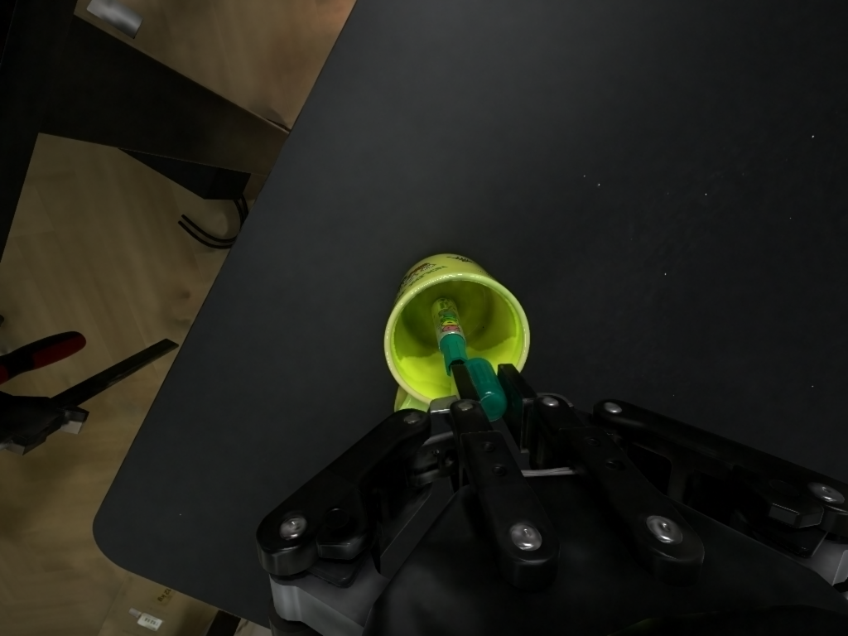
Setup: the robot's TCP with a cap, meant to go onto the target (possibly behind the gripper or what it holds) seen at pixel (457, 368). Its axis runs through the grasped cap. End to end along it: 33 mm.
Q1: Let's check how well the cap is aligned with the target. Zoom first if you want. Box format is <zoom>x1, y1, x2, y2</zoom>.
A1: <zoom>430, 330, 530, 430</zoom>
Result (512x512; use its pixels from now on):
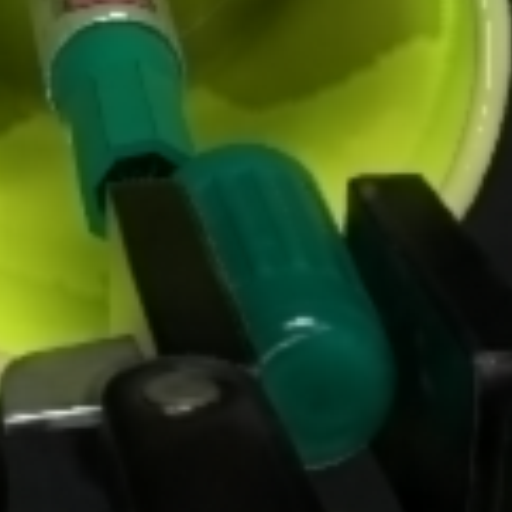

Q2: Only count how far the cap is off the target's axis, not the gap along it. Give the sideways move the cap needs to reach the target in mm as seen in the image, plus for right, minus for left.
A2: -8.0 mm

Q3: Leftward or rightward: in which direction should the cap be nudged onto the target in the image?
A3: Leftward

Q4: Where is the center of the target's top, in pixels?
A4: (143, 197)

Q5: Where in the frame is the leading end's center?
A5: (237, 225)

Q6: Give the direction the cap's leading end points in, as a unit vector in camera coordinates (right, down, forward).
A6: [-0.04, -0.27, 0.96]

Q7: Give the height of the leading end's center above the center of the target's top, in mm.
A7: 7.2 mm

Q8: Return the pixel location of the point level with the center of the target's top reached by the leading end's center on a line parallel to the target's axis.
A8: (226, 193)

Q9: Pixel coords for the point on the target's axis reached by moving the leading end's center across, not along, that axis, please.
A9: (151, 229)
